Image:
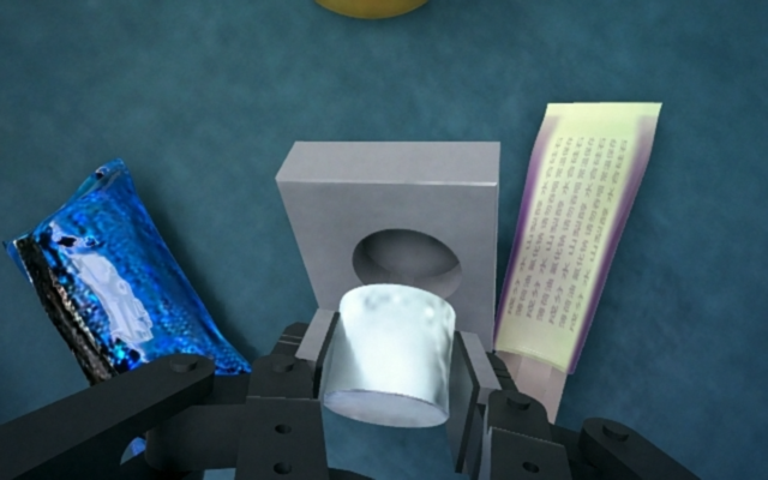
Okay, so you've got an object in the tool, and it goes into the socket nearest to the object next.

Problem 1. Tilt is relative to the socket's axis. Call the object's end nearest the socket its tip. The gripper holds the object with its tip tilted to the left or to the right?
The tip is tilted to the left.

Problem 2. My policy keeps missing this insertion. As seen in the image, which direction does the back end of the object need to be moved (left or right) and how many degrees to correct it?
Left, 5 degrees

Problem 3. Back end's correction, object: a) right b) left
b

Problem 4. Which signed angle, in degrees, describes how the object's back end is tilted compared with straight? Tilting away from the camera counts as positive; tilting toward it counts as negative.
+12°
